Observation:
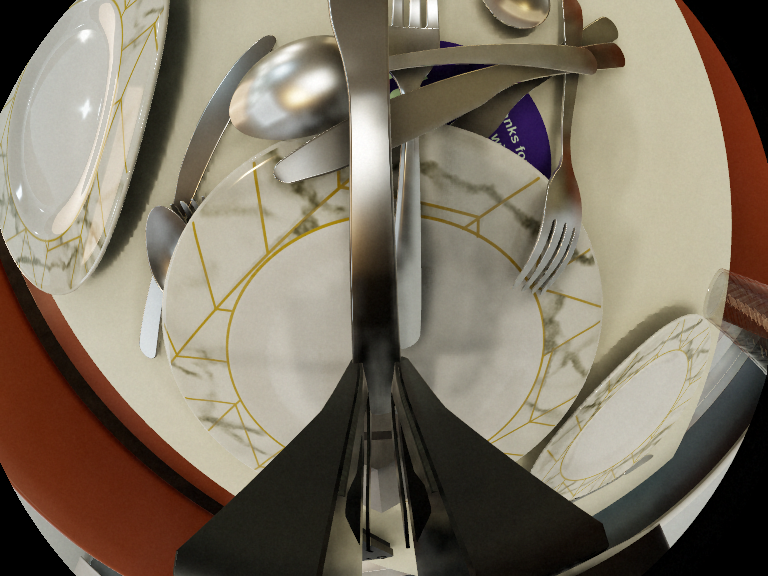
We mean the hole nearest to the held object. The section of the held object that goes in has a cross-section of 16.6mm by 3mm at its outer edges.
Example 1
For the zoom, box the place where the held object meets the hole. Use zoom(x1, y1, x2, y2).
zoom(300, 270, 490, 460)
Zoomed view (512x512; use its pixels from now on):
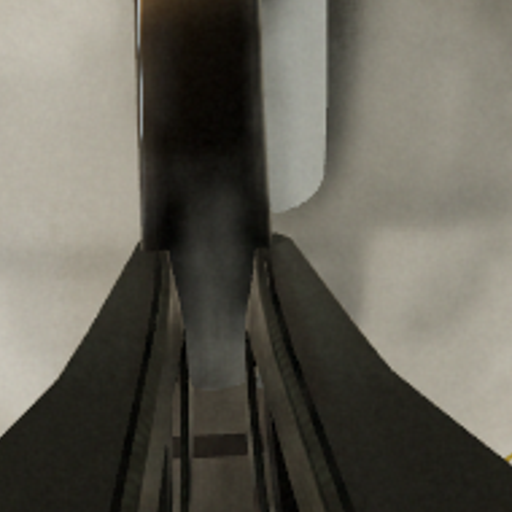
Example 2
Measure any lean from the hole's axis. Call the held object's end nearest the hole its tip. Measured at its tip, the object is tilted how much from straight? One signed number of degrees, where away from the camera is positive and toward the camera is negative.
+3°
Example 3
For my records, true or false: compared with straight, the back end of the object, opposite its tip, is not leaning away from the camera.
True
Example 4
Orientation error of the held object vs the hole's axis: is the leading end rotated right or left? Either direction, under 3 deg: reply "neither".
neither
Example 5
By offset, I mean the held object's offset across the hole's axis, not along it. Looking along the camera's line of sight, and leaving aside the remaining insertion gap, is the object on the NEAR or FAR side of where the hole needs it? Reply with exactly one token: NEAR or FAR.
NEAR
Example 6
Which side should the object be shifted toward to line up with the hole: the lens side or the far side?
the far side
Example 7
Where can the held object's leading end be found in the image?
(213, 382)
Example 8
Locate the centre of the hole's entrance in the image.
(204, 446)
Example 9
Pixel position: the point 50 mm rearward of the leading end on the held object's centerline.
(197, 61)
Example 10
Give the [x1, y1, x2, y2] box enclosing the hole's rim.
[145, 431, 265, 460]
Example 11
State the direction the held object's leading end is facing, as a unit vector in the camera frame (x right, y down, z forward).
[0.03, 0.91, 0.42]
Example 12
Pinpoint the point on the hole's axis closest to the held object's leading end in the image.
(199, 378)
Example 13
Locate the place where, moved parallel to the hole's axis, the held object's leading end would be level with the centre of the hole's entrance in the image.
(218, 449)
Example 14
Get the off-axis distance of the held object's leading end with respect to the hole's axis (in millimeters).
2.2 mm
